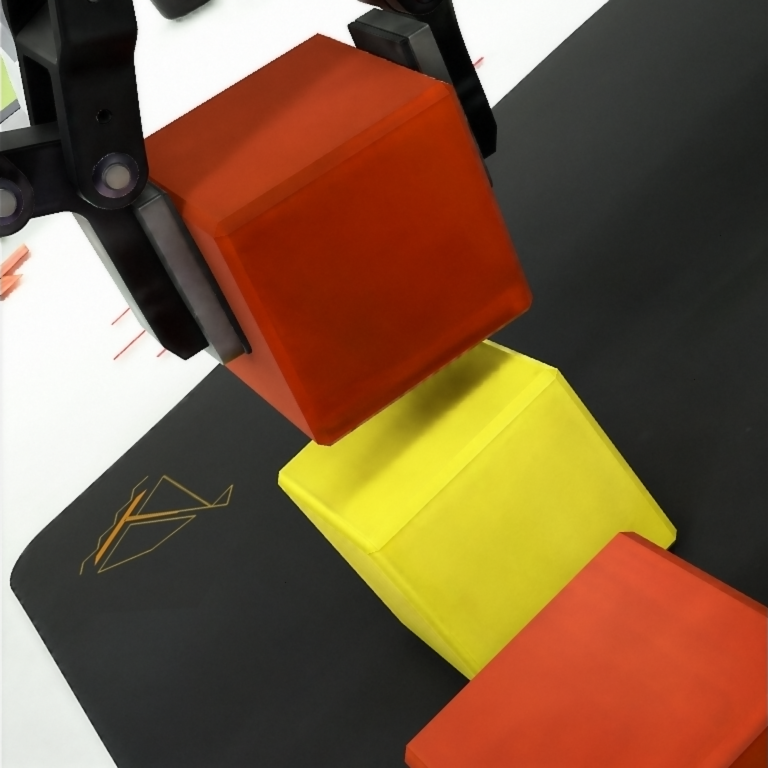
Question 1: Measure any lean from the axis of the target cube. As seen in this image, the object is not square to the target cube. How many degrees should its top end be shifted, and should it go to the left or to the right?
12.0 degrees, to the left
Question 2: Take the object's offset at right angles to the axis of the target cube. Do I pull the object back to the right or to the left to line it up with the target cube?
left
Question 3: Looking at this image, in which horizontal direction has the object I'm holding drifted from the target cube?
To the right.
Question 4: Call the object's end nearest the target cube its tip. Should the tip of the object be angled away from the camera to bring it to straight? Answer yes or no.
no
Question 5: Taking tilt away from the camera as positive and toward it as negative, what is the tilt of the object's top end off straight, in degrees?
-8.2°
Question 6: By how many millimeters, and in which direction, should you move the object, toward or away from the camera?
7 mm toward the camera
